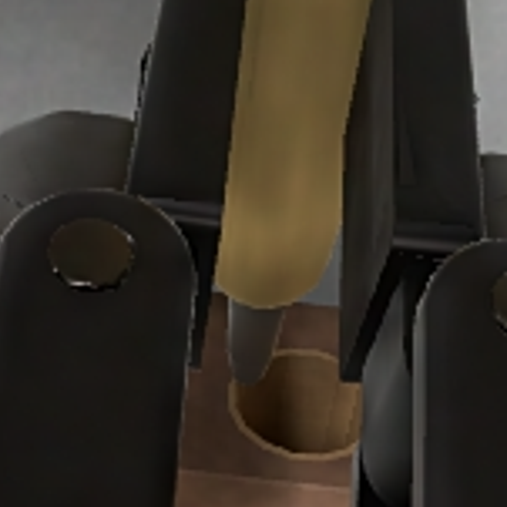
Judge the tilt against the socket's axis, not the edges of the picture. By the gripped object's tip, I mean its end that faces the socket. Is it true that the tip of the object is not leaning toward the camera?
Yes
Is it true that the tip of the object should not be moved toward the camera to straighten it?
No
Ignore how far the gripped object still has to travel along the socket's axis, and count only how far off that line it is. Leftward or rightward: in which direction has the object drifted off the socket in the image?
Leftward
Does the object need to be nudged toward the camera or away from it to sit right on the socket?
Toward it
